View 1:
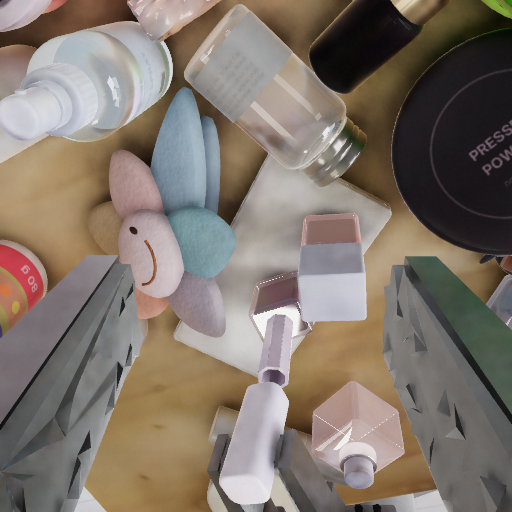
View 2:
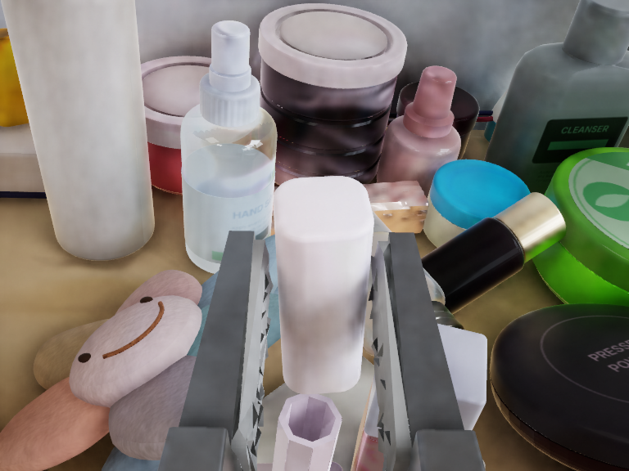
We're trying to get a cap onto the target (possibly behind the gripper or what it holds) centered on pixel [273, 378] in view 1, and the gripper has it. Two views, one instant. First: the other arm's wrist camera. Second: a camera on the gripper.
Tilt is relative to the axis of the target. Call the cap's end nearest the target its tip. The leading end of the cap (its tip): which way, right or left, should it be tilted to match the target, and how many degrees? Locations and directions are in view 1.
Left, 5°
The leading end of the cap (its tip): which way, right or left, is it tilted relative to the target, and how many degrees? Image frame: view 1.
Right, 5°
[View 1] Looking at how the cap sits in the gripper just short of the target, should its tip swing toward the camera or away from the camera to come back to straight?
Its tip should swing 3° away from the camera.
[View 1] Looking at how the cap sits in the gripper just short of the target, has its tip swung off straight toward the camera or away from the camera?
Its tip has swung 3° toward the camera.
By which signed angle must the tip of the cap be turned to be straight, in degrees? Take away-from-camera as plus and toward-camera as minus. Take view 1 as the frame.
+3°
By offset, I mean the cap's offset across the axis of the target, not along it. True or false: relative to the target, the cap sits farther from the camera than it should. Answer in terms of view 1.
False
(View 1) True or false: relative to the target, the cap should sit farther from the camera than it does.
True
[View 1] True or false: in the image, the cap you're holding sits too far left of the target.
True
